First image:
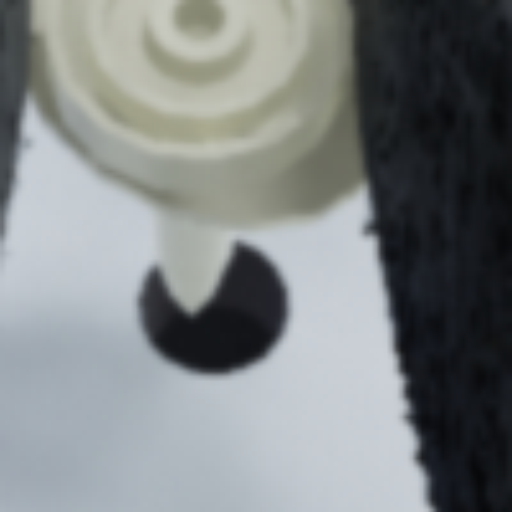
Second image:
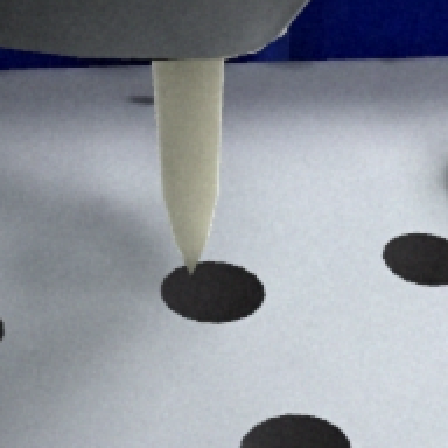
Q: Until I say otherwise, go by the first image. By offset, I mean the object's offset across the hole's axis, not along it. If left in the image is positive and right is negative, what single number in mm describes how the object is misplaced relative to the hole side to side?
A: +2 mm
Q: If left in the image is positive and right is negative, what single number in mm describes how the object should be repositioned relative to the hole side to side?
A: -2 mm
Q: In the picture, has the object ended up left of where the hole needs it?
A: Yes
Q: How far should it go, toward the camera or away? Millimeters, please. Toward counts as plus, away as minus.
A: -2 mm
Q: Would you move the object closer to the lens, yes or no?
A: No
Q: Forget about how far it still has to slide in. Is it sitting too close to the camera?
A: Yes
